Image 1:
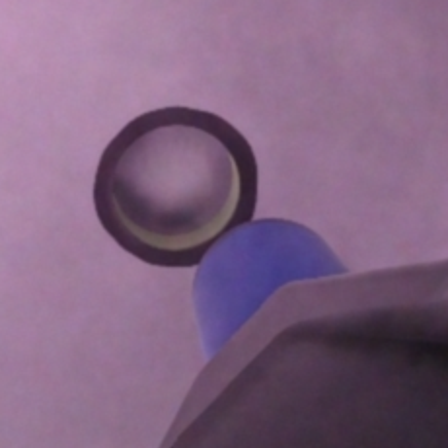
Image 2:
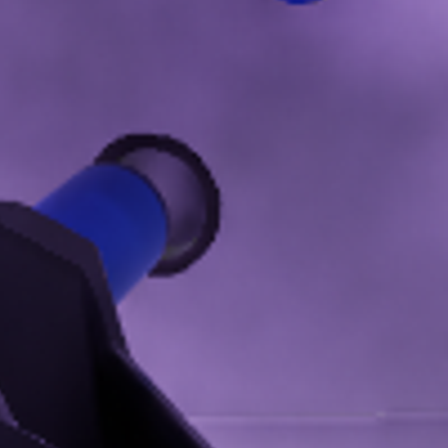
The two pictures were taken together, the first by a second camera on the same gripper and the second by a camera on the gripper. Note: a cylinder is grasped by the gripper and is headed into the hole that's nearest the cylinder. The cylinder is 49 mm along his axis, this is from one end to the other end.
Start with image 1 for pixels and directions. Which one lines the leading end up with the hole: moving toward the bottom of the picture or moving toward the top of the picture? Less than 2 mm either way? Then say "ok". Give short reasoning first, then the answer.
Leading end at (268, 292), hole at (176, 188)
Gap along the axis ≈ 32.9 mm
Pushed straight in, it lands at (229, 217)
Its miss has a component of 30.2 px toward the bottom of the picture
Scale that way ≈ 7.27 px/mm
Offset = 30.2 / 7.27 = 4.2 mm
So: Up
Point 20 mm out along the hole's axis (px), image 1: (189, 225)
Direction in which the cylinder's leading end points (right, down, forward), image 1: [-0.12, -0.12, 0.99]
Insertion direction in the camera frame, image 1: [-0.13, -0.14, 0.98]
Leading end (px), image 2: (113, 220)
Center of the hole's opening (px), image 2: (152, 204)
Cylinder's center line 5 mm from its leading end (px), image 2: (101, 231)
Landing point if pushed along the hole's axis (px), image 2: (179, 161)
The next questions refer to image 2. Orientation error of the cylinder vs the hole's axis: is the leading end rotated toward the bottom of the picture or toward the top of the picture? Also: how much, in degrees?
Up, 1 degree
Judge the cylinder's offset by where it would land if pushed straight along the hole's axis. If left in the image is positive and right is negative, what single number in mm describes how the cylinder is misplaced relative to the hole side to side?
-4.3 mm
